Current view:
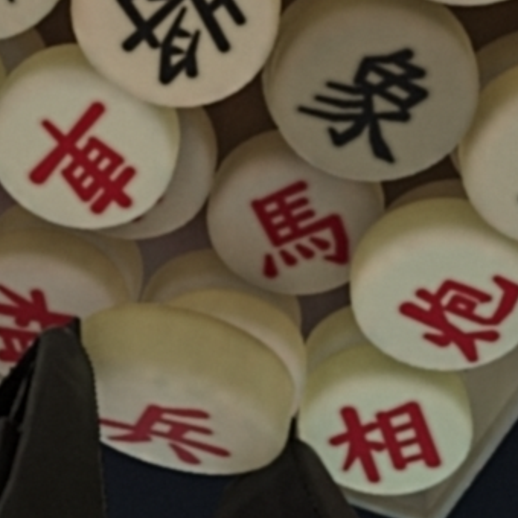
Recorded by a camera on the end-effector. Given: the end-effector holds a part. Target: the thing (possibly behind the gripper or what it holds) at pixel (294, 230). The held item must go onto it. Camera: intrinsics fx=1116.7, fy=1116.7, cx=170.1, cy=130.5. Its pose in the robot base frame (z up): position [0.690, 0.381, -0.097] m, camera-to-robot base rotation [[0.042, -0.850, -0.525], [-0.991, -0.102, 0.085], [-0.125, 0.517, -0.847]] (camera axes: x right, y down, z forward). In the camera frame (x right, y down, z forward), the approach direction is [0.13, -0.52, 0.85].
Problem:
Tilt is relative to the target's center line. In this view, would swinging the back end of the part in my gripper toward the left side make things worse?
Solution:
Yes

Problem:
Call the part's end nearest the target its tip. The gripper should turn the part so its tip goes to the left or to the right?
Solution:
So the tip goes to the left.

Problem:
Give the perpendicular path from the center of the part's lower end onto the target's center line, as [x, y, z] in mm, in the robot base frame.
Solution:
[-8.2, -12.3, 0.0]

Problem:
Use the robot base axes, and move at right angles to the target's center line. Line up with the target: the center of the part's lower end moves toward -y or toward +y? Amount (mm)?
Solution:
-y, 12.3 mm

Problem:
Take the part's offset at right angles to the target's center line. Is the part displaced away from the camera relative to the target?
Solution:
No

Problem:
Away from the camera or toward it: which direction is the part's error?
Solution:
Toward the camera.

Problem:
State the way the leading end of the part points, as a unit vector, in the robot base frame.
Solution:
[0.36, -0.12, -0.93]

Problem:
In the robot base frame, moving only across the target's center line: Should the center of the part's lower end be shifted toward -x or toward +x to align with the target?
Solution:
-x

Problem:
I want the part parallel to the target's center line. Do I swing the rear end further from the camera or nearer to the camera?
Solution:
nearer

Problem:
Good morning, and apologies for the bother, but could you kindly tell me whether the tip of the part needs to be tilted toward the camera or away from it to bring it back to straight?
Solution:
Away
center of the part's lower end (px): (185, 356)
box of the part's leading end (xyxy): [77, 295, 296, 409]
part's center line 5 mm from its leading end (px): (175, 395)
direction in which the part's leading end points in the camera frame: [0.25, -0.77, 0.59]

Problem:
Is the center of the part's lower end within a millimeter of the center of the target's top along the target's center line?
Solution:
no
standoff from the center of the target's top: 38.1 mm
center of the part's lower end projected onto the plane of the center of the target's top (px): (215, 176)
